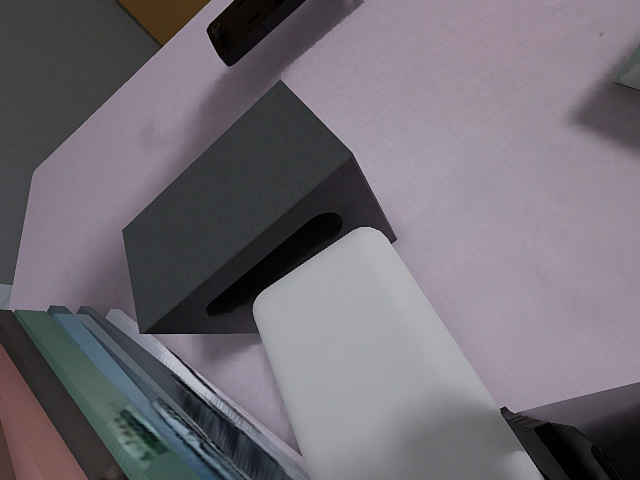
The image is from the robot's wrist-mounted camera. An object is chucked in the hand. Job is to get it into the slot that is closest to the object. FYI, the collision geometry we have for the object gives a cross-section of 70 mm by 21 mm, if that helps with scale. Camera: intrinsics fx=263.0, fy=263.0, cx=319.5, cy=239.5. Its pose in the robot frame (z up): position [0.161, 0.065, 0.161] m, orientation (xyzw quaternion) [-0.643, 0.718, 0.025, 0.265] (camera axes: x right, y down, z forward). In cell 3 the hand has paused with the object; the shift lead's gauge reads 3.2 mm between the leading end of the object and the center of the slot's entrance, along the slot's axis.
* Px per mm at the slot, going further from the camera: 1.1
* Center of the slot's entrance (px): [275, 269]
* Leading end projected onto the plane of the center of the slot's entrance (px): [305, 256]
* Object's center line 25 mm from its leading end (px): [333, 312]
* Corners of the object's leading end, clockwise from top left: [254, 293], [359, 222], [366, 229], [268, 294]
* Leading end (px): [309, 262]
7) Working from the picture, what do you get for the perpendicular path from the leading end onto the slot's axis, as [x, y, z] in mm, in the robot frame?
[-6.2, 10.7, 8.6]
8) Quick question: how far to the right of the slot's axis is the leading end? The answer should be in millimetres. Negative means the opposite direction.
14.5
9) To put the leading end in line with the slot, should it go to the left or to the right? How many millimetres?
14.5 mm left
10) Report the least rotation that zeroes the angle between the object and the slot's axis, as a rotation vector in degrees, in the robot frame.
[-2, 4, 7]
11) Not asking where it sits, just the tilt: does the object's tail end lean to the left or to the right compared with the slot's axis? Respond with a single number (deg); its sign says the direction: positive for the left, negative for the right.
5
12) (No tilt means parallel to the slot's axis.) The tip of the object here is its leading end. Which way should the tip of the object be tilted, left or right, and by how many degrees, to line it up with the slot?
Left, 5 degrees
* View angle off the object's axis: 69 deg
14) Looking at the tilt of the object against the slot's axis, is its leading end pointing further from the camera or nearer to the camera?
Nearer
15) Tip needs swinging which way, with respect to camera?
Away from the camera.
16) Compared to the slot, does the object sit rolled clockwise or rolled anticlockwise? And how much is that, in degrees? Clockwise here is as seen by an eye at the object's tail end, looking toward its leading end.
3 deg anticlockwise
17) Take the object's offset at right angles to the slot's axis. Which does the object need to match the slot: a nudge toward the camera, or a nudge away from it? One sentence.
It needs a nudge toward the camera.
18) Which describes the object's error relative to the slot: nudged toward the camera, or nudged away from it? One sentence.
It's nudged away from the camera.
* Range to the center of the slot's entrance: 11.8 cm
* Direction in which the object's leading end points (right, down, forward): [-0.43, -0.81, 0.41]
